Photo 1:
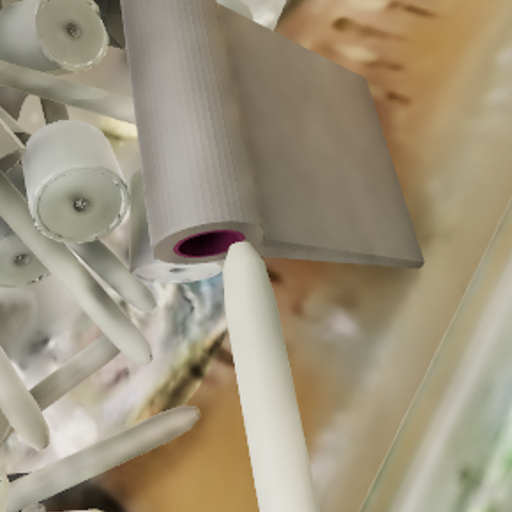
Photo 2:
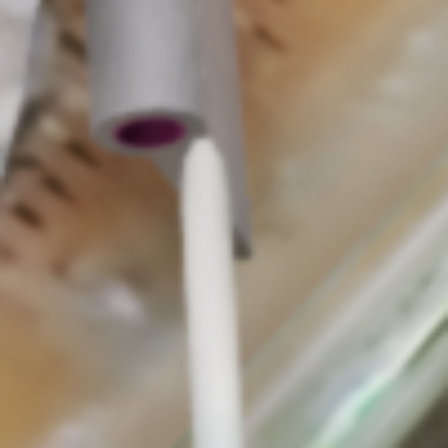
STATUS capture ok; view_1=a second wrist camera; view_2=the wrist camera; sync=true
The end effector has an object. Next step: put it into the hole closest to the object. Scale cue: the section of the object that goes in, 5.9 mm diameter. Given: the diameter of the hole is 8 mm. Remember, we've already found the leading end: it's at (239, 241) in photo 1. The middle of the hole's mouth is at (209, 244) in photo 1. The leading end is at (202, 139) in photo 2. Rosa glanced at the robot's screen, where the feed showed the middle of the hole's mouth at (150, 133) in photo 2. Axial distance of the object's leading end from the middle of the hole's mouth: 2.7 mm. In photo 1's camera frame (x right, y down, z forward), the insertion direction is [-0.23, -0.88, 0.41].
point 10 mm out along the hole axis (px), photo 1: (222, 320)
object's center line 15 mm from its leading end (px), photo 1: (263, 369)
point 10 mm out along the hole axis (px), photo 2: (155, 208)
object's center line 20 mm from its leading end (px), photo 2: (210, 295)
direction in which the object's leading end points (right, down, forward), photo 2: [-0.05, -0.97, 0.24]
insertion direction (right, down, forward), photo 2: [-0.06, -0.96, 0.26]
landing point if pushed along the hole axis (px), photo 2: (200, 119)
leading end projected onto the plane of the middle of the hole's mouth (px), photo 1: (235, 221)
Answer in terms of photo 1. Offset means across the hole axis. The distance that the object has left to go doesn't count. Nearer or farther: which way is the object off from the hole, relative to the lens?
Nearer
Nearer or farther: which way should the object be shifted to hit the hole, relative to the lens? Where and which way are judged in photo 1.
Farther
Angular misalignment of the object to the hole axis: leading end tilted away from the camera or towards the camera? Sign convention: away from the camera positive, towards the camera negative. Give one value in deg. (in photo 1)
-2
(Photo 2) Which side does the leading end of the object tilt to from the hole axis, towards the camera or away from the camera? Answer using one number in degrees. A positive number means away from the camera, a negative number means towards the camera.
-1
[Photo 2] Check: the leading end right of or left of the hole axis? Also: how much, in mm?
6.4 mm right
